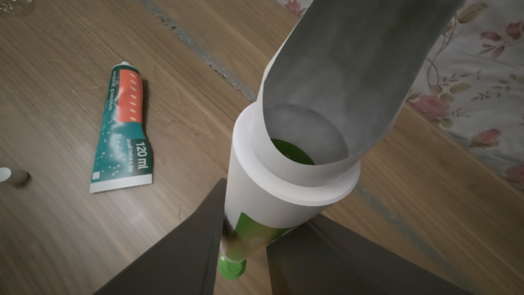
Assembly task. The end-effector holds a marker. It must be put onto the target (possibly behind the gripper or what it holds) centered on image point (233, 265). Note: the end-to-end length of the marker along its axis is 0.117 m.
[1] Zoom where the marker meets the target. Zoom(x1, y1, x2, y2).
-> zoom(190, 195, 290, 295)
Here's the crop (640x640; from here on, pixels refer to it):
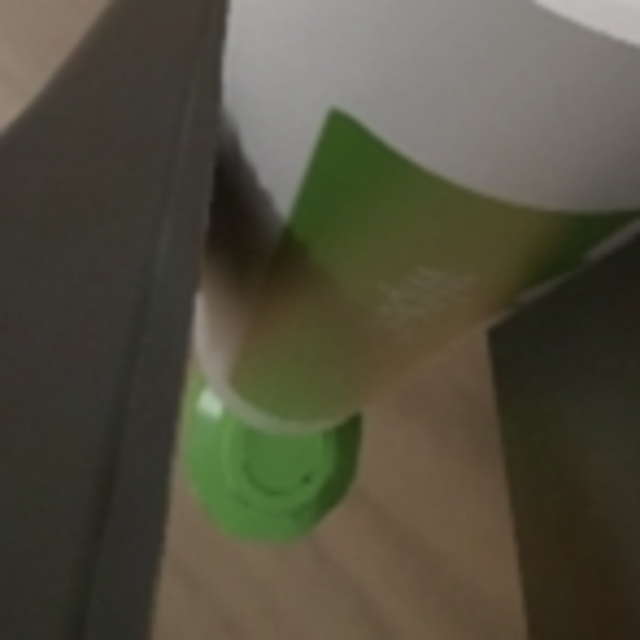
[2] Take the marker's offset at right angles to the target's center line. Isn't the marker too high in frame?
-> Yes
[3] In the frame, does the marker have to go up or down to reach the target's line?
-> It has to go down in the frame.
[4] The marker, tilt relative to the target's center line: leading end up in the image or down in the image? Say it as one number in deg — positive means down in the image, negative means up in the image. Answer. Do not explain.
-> +10
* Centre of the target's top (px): [282, 447]
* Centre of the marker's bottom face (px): [299, 315]
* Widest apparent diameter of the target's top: 143 px
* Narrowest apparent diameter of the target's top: 118 px
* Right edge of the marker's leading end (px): [400, 314]
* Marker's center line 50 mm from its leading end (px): [390, 162]
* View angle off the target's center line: 9°
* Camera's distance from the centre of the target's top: 12.6 cm
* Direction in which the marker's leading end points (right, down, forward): [-0.20, 0.57, 0.80]
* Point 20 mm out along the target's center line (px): [303, 486]
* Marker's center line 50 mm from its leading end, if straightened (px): [395, 362]
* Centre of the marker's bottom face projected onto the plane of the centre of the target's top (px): [287, 309]
